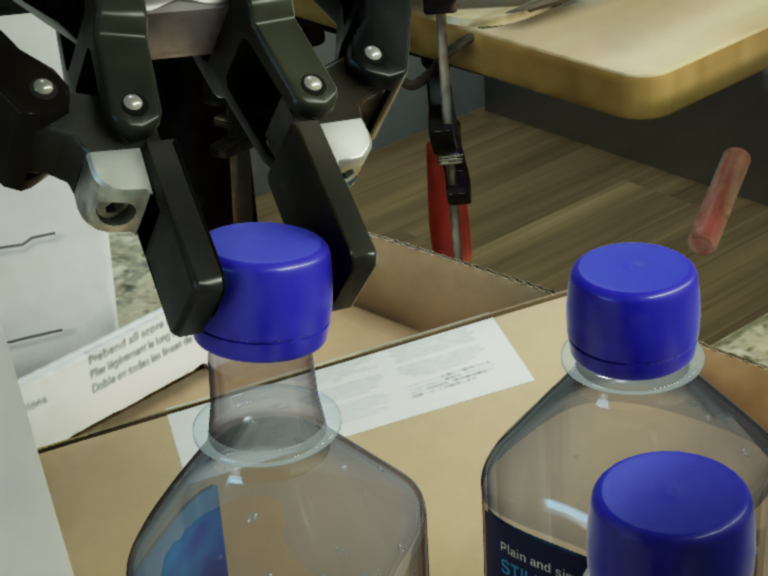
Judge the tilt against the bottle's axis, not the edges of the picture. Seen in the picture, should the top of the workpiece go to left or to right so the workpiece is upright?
left
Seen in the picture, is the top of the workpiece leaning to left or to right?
right
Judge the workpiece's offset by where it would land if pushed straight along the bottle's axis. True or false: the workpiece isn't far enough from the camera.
True
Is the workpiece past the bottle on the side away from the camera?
No
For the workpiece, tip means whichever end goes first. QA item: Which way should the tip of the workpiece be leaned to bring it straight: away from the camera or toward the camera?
The tip should be leaned 5° away from the camera.
